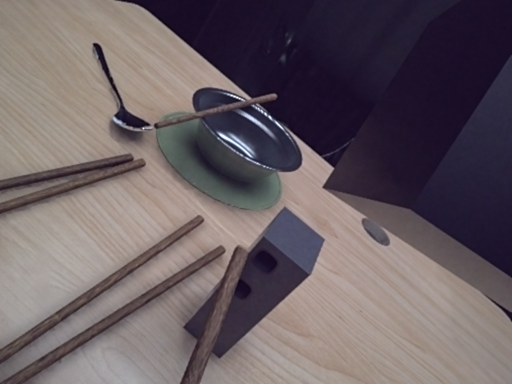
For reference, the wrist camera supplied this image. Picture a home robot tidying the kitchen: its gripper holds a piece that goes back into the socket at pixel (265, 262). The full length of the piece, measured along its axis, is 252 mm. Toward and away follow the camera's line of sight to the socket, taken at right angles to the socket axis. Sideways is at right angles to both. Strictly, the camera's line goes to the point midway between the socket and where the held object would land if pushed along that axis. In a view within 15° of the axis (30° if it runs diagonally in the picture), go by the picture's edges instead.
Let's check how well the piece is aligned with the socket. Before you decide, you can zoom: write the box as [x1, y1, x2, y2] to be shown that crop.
[200, 200, 310, 310]
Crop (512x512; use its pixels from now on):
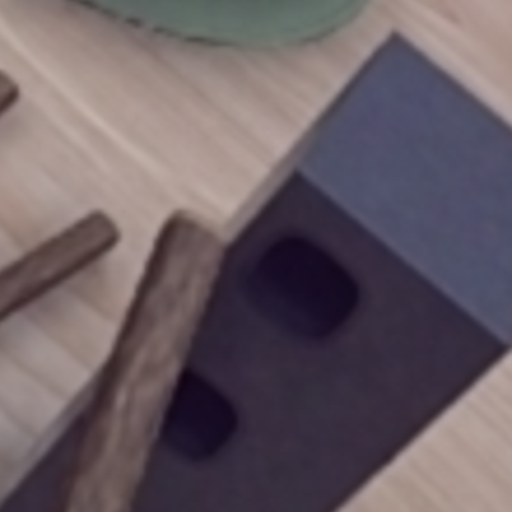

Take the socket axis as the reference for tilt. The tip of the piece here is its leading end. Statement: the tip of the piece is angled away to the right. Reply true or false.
false

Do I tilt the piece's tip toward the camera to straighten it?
No.

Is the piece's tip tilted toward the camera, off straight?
Yes.

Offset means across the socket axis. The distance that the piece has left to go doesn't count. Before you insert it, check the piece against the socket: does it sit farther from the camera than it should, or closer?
Closer

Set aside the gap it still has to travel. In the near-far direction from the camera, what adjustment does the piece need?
Move it farther from the camera.

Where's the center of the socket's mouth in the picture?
(303, 288)

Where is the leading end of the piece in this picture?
(194, 232)

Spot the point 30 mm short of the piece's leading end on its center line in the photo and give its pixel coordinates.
(112, 441)

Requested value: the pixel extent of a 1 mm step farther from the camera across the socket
6.8

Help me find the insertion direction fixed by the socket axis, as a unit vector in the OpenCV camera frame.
[0.35, -0.37, 0.86]

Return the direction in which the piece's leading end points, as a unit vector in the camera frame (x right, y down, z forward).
[0.24, -0.57, 0.79]

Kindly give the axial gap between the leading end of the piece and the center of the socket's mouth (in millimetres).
5.8 mm

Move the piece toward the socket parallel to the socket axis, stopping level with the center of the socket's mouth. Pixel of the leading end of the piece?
(214, 207)

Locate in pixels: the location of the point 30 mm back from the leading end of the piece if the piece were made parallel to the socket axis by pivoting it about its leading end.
(77, 386)
